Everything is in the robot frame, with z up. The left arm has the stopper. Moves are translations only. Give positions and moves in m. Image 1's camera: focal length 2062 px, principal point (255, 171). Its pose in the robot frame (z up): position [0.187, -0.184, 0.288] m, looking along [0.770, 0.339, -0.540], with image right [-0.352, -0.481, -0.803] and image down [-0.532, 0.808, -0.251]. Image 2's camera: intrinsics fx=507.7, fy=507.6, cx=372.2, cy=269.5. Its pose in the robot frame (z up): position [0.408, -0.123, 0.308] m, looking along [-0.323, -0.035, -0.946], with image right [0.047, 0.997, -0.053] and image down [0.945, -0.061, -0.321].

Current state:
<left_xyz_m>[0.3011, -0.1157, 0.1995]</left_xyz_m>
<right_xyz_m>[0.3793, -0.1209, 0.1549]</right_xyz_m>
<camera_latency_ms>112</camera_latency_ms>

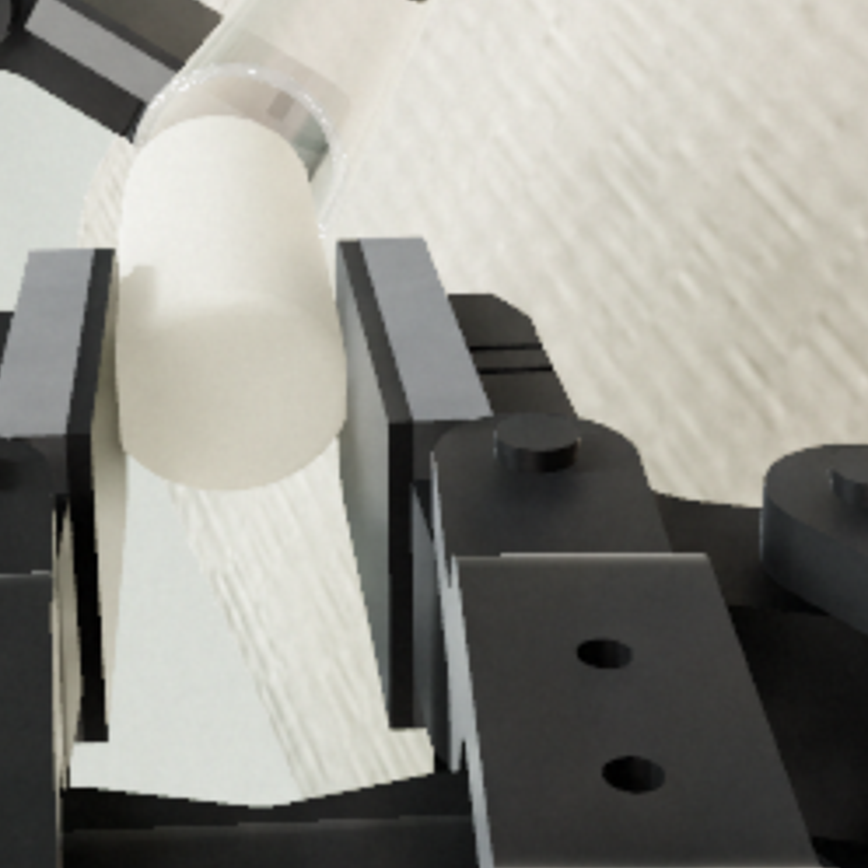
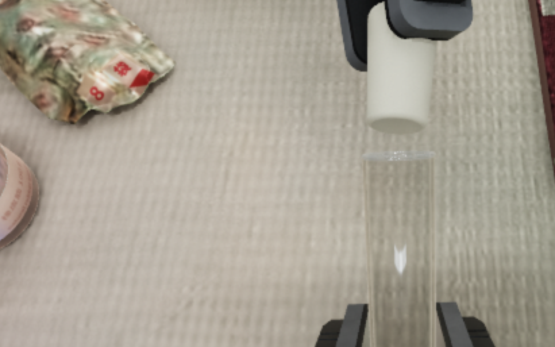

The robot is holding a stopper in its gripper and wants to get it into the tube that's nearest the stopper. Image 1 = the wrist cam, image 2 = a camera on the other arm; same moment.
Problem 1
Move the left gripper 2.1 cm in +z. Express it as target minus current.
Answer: [0.0000, 0.0000, 0.0210]
